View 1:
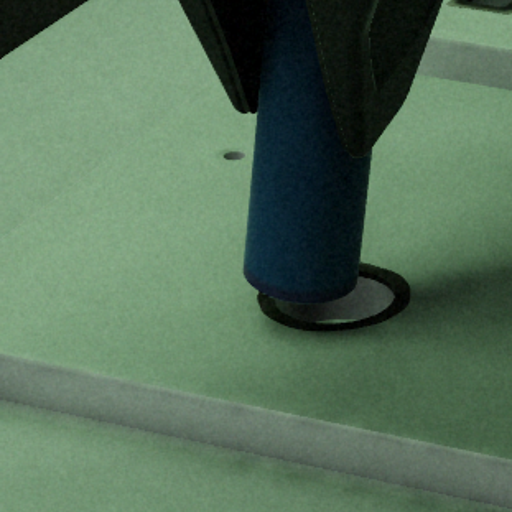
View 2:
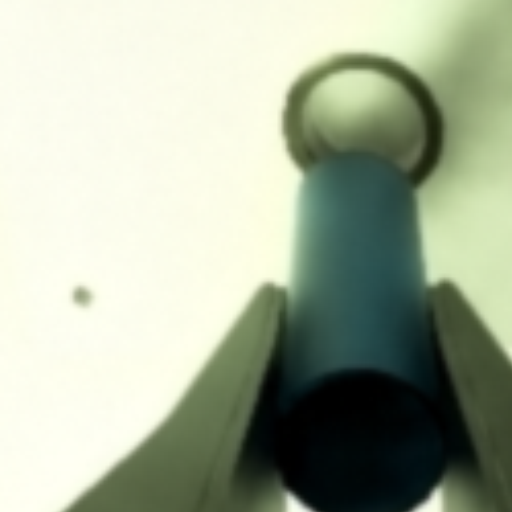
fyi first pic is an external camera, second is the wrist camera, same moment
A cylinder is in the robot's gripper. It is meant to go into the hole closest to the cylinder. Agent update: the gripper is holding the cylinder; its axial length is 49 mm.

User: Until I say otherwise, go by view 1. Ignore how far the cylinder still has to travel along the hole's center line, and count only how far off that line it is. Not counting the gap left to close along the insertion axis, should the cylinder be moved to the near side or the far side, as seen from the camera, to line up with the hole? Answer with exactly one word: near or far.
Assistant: far

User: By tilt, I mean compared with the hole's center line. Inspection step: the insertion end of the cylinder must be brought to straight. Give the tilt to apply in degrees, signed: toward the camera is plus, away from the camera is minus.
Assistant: 4°

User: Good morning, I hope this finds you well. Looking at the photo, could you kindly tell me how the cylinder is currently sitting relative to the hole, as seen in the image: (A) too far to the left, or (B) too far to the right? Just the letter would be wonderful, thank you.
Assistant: A

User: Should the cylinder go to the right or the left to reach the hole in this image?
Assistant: The right

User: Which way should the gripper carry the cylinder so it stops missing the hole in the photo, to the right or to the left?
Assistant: It should carry it to the right.

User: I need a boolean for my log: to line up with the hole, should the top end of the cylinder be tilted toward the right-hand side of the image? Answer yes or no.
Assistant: no

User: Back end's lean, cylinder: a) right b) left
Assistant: a

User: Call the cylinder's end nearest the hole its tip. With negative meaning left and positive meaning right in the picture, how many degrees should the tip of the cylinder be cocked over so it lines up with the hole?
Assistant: 8°
